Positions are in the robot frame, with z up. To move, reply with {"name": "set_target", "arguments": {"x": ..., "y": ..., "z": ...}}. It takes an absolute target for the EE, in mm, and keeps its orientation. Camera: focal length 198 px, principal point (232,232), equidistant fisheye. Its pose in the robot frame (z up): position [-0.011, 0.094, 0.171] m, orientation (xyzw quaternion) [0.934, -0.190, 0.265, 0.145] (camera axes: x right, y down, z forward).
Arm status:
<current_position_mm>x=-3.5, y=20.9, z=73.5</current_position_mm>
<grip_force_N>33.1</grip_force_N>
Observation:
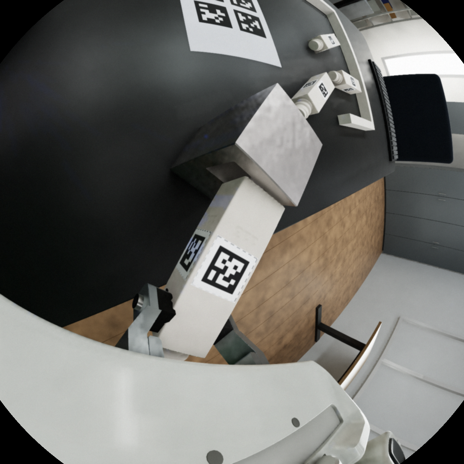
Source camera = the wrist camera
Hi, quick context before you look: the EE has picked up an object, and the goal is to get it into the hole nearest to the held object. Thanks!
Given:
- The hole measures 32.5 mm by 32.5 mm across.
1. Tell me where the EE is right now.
x=-3.5, y=20.9, z=73.5
